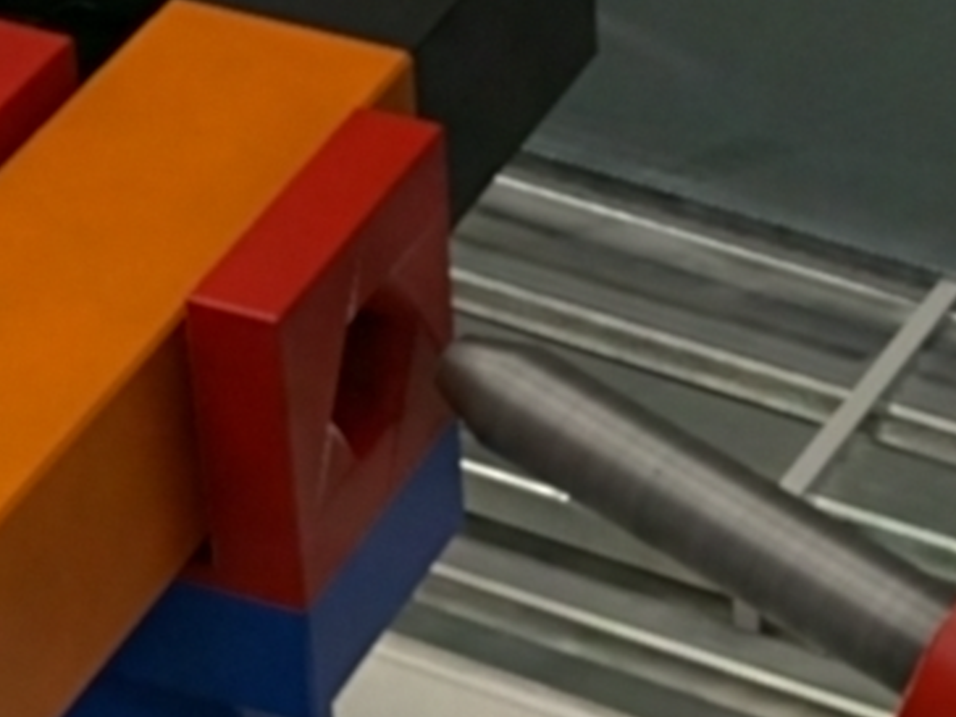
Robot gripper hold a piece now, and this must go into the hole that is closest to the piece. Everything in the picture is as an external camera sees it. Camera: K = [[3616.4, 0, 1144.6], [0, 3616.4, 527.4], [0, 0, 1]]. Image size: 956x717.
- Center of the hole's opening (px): [375, 367]
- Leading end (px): [451, 360]
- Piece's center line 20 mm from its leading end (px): [767, 547]
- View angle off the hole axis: 68 degrees
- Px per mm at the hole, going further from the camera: 7.8
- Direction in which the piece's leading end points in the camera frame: [-0.84, -0.48, 0.27]
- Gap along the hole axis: 1.9 mm
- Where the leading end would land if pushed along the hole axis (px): [416, 351]
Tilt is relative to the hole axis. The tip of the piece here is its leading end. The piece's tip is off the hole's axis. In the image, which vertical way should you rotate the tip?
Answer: Down
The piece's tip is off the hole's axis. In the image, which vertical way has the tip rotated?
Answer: Up
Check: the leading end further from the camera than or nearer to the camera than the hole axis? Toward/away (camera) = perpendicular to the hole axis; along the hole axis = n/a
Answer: Further
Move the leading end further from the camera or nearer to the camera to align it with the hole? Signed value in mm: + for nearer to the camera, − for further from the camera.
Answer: 4.8
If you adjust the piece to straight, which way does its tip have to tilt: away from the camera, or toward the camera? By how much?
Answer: Toward the camera, 6 degrees
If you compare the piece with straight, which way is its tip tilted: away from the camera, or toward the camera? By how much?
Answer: Away from the camera, 6 degrees
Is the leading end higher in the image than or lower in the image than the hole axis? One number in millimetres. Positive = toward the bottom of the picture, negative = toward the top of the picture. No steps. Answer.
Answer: -1.3
